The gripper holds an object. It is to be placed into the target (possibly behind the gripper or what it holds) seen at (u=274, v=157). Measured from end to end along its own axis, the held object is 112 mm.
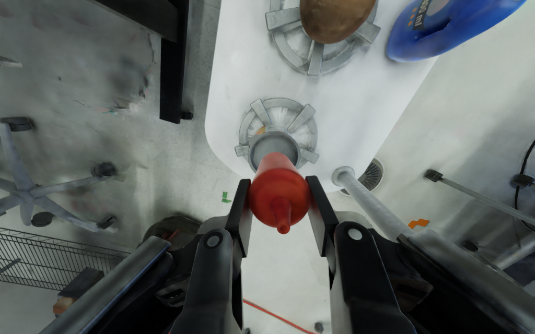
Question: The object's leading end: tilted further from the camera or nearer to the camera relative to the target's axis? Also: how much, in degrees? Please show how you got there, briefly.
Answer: If it were straight, the object would be seen about 25° from end-on
It's seen about 12° from end-on
Its back end leans 25 - 12 = 13° nearer to the camera, so its leading end points further from the camera
Answer: Further, 13 degrees
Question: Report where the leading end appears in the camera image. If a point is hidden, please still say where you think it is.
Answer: (275, 167)
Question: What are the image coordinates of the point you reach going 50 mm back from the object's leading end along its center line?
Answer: (277, 181)
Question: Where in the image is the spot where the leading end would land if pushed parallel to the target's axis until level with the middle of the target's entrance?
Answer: (274, 157)
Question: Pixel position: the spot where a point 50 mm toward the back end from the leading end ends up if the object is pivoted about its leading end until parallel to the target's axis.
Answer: (277, 194)
